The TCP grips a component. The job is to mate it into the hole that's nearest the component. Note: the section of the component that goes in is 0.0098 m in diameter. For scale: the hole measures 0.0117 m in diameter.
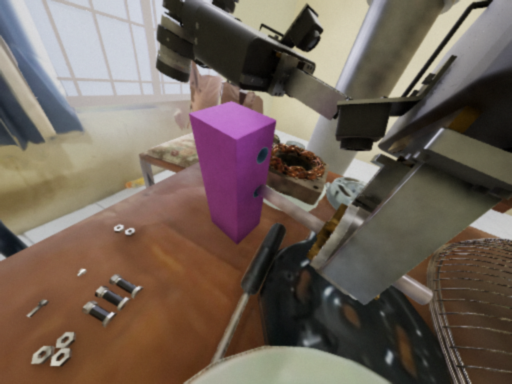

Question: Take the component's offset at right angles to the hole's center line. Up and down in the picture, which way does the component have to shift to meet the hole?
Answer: Down
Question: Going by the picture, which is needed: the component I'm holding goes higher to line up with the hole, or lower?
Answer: lower
